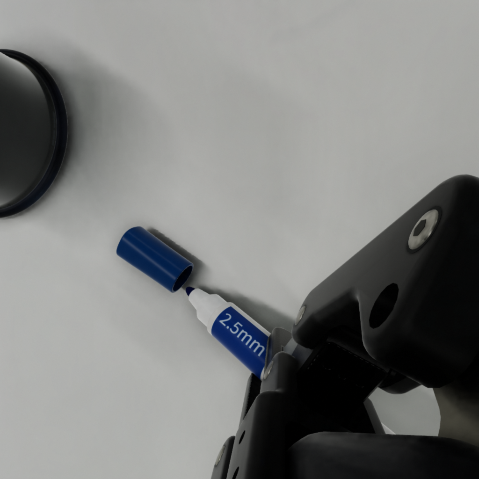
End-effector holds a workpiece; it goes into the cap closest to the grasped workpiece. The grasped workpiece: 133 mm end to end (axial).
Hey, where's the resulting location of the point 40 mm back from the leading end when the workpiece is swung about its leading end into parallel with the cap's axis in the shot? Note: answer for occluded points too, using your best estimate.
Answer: (259,339)
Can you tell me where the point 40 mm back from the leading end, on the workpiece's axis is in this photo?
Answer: (247,340)
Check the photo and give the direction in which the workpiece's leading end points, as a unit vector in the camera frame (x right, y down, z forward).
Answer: [-0.69, -0.44, 0.58]
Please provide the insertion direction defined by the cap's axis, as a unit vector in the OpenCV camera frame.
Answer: [-0.82, -0.54, 0.20]
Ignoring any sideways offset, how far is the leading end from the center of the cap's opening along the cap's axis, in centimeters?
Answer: 0.4 cm
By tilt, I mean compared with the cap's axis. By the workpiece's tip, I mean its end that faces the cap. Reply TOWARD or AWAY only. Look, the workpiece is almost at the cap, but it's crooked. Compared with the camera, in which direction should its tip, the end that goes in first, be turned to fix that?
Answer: TOWARD
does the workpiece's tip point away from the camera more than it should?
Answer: yes
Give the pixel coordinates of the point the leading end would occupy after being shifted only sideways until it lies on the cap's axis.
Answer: (189,282)
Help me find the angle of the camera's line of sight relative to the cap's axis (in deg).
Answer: 74°
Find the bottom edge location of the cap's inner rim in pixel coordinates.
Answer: (173,291)
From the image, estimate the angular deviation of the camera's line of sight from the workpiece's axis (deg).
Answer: 53°
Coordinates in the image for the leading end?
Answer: (186,288)
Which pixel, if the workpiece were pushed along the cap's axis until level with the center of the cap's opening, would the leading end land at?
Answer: (180,283)
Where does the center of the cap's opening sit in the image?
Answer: (182,278)
